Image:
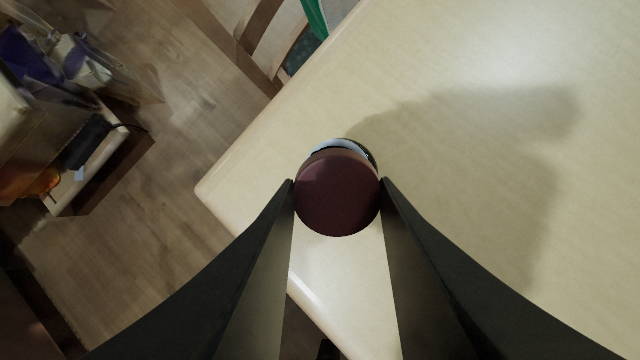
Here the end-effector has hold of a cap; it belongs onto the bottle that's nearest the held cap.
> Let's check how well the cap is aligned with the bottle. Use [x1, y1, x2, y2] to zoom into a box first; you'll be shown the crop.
[270, 110, 440, 280]
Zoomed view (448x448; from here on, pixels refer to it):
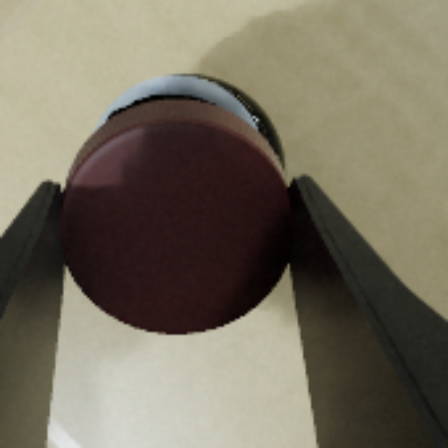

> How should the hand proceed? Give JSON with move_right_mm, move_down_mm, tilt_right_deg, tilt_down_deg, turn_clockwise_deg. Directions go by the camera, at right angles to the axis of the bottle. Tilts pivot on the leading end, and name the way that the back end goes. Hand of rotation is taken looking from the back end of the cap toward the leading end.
{"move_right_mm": -1.8, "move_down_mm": -9.3, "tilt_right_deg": -6, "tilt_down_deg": -25, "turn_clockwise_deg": 0}

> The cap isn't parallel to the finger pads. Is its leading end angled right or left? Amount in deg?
0°
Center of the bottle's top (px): [173, 163]
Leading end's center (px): [175, 207]
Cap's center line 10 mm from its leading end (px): [175, 231]
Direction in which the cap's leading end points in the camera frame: [0.05, -0.36, 0.93]

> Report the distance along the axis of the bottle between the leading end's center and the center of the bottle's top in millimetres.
Hard to tell from nearly end-on: about 2 to 18 mm. A side view would settle it.
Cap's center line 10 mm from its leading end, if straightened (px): [168, 206]
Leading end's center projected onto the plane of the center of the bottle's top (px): [182, 209]
